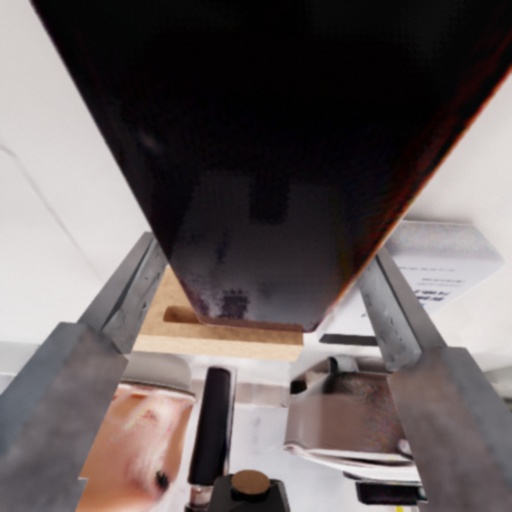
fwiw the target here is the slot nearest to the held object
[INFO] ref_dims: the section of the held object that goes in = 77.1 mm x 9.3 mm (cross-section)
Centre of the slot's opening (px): (221, 316)
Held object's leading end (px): (258, 324)
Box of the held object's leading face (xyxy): [207, 314, 309, 334]
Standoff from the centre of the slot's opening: 2.0 mm
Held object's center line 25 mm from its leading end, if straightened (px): (259, 307)
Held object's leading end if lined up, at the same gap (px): (220, 315)
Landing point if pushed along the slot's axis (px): (258, 325)
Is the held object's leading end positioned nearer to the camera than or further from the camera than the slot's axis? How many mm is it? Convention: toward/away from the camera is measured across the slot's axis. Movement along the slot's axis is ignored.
10.3 mm nearer
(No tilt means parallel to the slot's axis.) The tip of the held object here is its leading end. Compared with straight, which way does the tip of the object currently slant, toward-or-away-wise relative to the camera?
Away from the camera
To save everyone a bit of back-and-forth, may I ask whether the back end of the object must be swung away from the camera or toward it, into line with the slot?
Away
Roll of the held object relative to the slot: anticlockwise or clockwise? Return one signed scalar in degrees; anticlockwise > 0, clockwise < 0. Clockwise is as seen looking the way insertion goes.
-1
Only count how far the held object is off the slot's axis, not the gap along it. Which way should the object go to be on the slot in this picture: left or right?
left
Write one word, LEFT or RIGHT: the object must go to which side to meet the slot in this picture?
LEFT
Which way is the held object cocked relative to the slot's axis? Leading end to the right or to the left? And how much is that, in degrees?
0°
